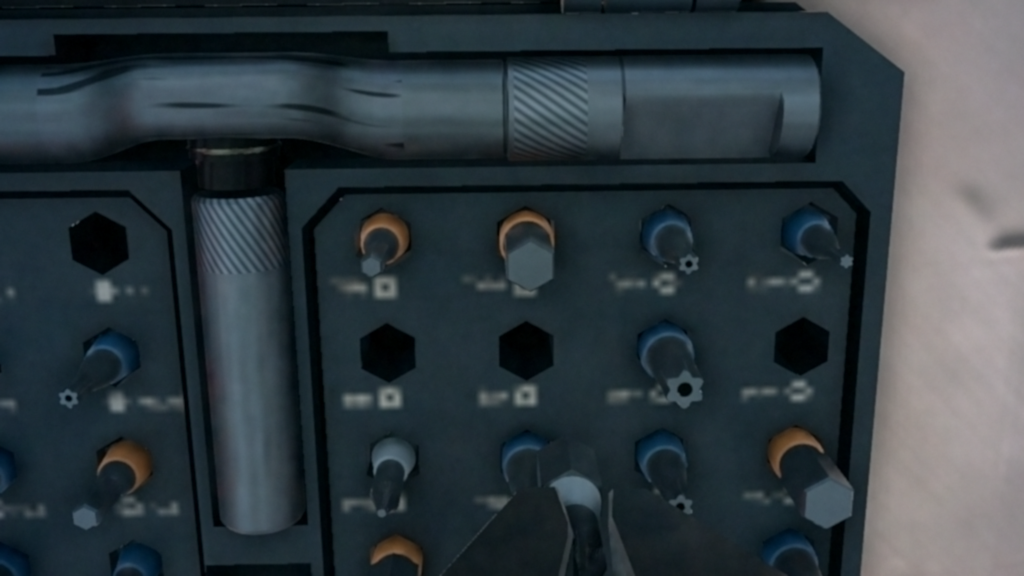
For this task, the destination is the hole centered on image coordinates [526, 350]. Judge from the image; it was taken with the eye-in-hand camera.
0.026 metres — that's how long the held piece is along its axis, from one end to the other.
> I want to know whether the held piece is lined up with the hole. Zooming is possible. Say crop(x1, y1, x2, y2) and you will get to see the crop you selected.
crop(360, 226, 710, 576)
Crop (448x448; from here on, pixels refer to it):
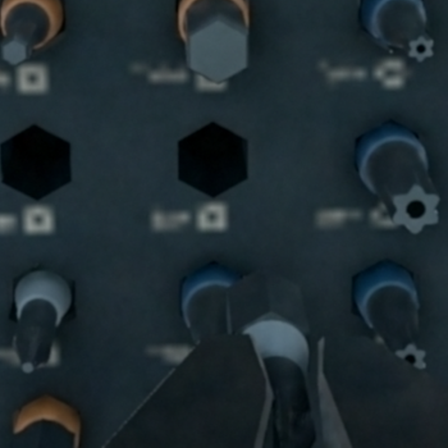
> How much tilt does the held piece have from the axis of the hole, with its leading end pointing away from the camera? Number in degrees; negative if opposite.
-1
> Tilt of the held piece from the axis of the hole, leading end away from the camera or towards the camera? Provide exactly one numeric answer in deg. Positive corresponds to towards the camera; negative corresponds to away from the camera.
1
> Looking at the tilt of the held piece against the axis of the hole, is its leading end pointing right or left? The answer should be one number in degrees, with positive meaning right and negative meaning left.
0
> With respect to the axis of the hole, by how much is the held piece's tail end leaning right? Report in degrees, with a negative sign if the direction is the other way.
0
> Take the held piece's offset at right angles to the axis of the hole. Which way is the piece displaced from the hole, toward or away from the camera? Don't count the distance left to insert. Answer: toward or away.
away
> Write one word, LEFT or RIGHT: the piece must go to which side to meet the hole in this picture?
LEFT
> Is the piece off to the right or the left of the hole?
It's off to the right.
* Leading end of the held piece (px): (262, 302)
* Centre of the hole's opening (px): (213, 159)
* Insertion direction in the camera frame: [-0.02, -0.26, 0.96]
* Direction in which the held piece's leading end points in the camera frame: [-0.02, -0.27, 0.96]
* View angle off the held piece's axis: 26°
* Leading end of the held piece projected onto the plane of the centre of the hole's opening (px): (249, 223)
